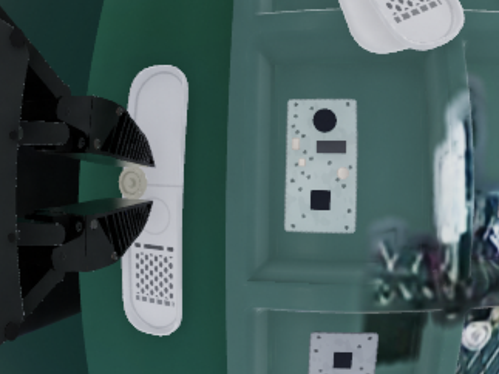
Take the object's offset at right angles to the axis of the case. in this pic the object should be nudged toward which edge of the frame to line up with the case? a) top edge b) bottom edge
b
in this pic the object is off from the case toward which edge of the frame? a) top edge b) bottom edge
a
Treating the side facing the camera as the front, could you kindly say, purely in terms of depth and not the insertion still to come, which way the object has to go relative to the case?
Toward the front
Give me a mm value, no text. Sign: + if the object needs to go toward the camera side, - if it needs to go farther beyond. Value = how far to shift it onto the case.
8.8
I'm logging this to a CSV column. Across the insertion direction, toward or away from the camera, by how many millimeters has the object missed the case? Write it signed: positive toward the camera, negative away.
-8.8
